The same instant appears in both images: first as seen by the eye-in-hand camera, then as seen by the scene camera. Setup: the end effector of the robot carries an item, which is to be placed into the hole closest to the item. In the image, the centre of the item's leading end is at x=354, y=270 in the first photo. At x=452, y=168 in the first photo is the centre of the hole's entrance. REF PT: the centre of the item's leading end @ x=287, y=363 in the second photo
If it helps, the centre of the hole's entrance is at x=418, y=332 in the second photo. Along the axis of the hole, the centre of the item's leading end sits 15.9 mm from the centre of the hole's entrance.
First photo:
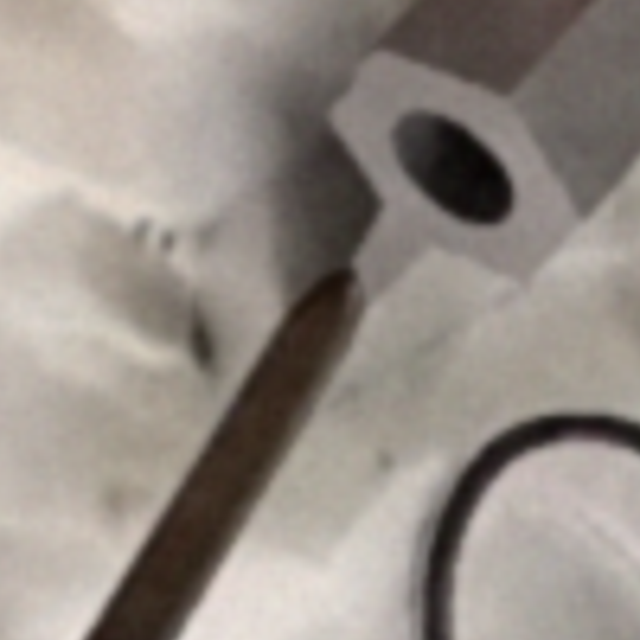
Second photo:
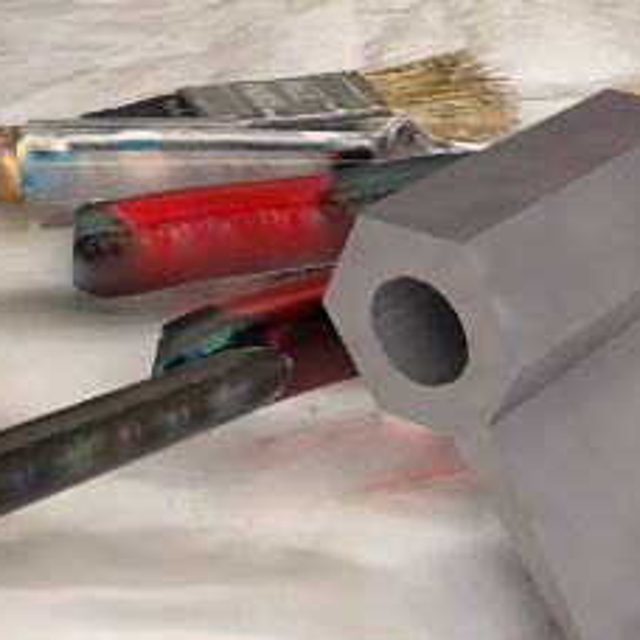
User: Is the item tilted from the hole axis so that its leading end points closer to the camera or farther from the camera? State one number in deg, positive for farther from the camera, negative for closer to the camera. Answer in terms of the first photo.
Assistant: 8
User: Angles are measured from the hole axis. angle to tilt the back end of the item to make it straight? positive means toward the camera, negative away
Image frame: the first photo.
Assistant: -8°
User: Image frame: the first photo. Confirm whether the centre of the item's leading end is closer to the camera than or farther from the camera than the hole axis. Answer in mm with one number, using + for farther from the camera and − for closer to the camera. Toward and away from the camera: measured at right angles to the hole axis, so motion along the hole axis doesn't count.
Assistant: -3.8
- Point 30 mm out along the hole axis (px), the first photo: x=241, y=405
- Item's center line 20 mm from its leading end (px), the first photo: x=243, y=444
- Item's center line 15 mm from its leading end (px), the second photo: x=165, y=410
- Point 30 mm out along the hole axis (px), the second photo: x=195, y=469
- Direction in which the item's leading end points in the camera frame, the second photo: [0.47, -0.34, 0.82]
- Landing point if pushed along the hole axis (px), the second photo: x=399, y=298
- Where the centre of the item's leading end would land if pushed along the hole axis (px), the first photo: x=465, y=146
